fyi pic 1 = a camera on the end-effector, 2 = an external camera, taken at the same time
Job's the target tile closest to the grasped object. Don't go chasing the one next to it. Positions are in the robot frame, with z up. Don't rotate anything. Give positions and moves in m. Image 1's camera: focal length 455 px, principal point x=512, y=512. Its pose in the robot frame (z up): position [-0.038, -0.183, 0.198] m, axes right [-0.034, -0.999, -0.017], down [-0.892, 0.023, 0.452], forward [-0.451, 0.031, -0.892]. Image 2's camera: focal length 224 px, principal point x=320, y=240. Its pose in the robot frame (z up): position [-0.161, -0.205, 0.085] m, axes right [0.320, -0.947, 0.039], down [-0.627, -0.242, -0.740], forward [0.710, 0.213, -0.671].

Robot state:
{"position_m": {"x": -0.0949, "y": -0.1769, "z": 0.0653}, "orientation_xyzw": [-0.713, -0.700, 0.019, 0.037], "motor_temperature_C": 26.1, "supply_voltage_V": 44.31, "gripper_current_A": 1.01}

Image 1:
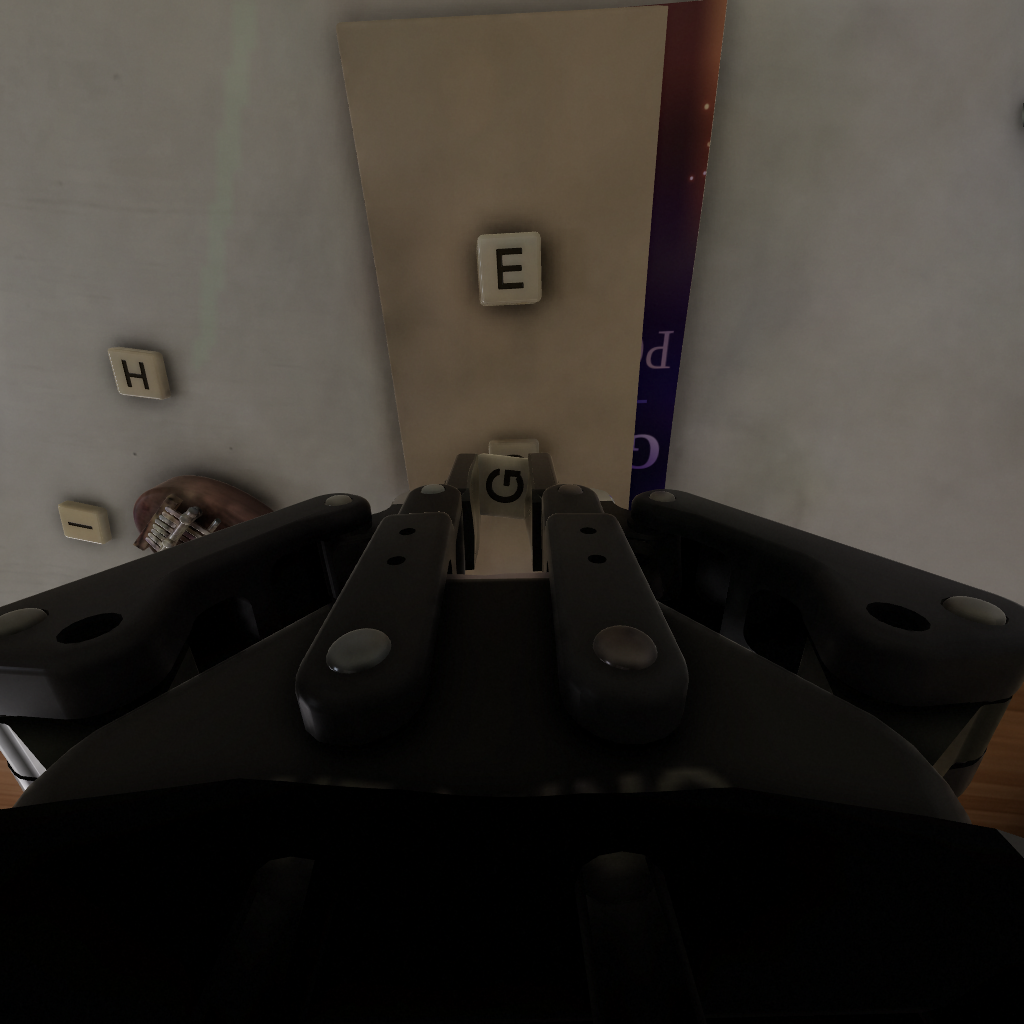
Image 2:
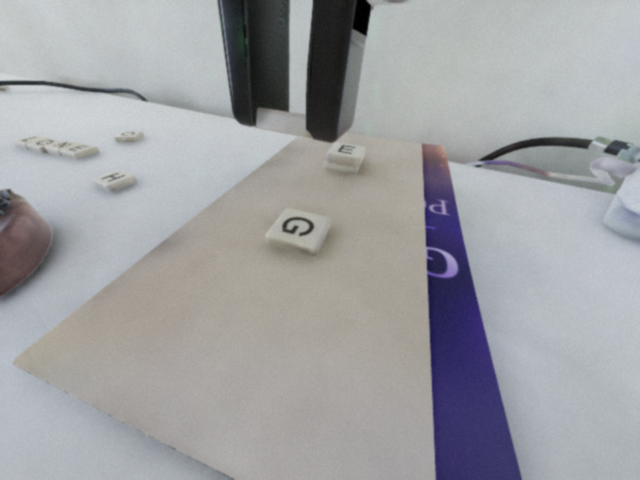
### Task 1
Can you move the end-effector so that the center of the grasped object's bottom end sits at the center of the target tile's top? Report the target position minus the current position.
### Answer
{"x": -0.0048, "y": -0.0024, "z": -0.0298}
